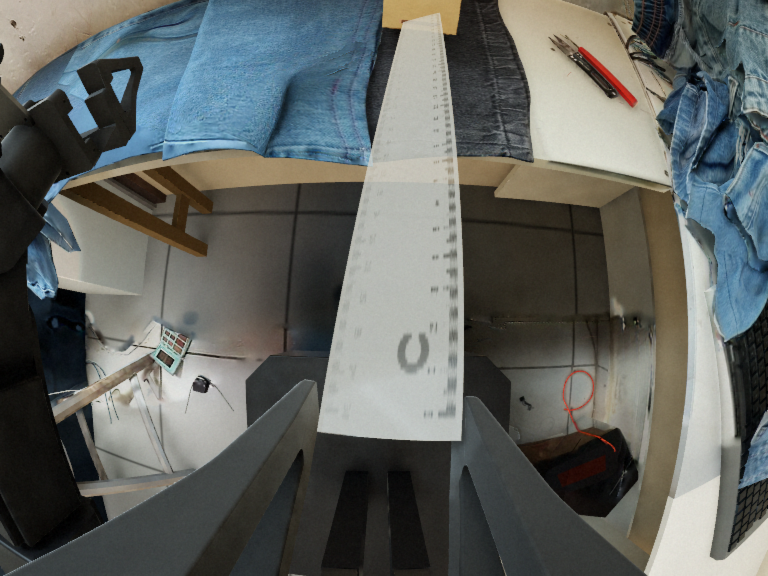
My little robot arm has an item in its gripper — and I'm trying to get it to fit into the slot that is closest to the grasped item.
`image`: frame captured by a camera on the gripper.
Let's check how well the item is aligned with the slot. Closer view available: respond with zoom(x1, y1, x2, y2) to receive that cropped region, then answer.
zoom(380, 0, 480, 100)
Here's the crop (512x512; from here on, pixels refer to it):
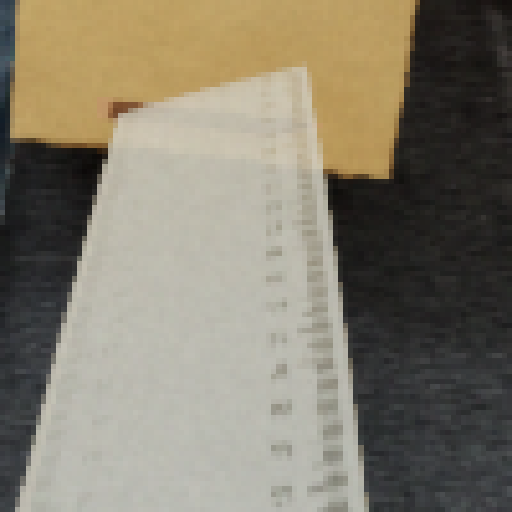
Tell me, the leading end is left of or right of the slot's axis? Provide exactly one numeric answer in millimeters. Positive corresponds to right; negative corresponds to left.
0.2
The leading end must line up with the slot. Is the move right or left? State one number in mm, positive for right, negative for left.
-0.2
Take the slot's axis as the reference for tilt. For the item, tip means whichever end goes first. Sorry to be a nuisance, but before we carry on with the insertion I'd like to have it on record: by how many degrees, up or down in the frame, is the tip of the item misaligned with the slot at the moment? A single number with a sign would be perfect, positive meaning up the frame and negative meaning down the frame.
+5.3°
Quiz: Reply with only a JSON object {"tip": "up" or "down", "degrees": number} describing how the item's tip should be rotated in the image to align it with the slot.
{"tip": "down", "degrees": 5.3}
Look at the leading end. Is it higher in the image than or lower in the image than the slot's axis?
Higher
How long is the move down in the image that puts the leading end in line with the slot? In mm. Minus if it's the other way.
6.1
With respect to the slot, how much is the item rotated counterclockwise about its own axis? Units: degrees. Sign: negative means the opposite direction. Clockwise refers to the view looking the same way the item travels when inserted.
24.1
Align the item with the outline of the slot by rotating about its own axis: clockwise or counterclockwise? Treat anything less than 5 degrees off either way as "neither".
Clockwise
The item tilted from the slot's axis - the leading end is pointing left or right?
Right
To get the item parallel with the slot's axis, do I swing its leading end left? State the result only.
Yes
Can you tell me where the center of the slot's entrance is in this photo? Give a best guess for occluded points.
(209, 119)
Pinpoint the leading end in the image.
(213, 93)
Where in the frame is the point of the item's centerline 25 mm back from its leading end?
(211, 125)
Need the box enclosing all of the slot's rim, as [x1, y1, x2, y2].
[108, 101, 311, 135]
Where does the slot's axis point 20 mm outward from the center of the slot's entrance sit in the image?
(212, 136)
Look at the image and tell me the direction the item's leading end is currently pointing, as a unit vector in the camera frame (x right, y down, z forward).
[0.10, -0.86, 0.51]
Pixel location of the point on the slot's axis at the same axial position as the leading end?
(210, 124)
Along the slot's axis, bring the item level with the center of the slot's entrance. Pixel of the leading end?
(212, 88)
